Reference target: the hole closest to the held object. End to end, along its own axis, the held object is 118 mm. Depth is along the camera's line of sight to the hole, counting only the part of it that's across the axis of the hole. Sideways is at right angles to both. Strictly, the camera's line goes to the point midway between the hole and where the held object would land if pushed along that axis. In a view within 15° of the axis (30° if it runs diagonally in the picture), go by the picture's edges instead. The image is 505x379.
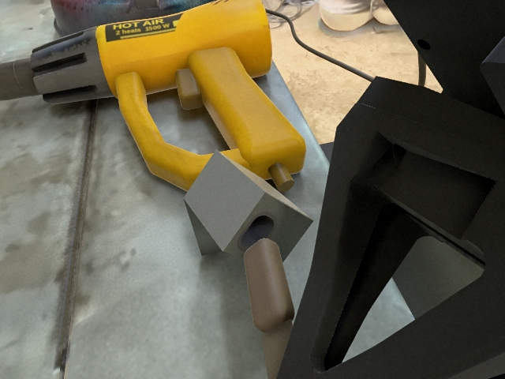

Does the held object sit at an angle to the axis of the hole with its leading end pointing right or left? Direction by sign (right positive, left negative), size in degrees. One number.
23.9
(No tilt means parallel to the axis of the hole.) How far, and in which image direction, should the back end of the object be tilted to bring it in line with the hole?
23.9° to the right
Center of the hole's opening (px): [257, 232]
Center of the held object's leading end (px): [259, 245]
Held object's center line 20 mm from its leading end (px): [268, 291]
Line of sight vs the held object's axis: 51.6 degrees
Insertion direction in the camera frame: [-0.50, -0.45, 0.74]
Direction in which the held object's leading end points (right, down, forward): [-0.14, -0.65, 0.75]
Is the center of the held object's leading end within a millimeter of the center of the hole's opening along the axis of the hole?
No
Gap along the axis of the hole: 7 mm
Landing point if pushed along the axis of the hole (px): [250, 236]
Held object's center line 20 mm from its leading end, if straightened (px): [289, 279]
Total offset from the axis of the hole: 3 mm
